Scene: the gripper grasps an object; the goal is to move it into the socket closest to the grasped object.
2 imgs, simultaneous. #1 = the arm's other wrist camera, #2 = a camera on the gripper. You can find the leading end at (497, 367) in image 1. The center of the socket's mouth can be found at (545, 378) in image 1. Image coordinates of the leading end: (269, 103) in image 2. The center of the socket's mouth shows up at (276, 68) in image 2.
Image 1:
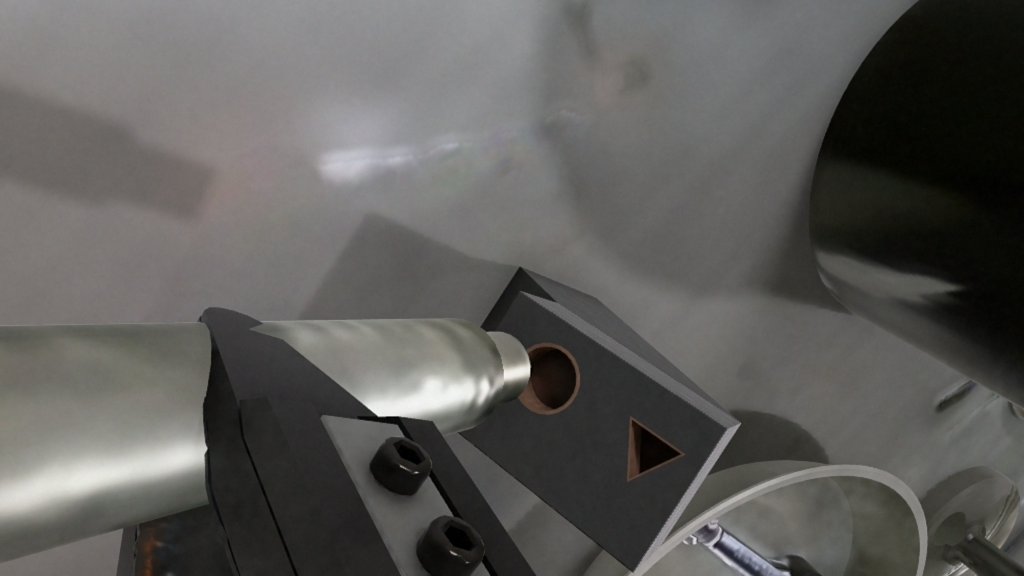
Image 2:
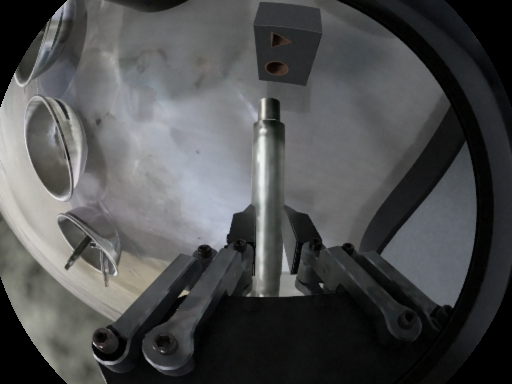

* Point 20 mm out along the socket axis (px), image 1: (518, 377)
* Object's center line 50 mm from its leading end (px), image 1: (357, 388)
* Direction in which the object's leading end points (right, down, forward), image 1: [0.45, 0.03, 0.89]
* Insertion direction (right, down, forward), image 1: [0.39, 0.13, 0.91]
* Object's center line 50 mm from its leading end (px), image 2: (268, 168)
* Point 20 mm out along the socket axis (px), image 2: (274, 87)
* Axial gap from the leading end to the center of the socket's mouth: 35 mm
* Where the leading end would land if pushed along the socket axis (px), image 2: (273, 68)
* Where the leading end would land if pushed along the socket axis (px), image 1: (550, 371)
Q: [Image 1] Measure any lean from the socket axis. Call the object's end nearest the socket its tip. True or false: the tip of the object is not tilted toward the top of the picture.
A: False
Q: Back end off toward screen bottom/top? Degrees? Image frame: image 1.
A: Toward screen bottom, 5.7°
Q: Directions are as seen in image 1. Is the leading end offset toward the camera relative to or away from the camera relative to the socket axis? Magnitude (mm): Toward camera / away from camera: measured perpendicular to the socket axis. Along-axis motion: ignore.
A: Toward, 1 mm
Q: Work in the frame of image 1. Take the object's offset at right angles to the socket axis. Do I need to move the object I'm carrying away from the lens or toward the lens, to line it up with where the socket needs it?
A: I need to move it away from the lens.
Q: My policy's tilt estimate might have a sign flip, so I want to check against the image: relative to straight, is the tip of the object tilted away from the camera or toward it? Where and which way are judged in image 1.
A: The tip is tilted toward the camera.
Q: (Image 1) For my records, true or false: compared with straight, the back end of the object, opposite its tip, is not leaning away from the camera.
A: False
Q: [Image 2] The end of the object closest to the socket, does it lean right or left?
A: It leans left.
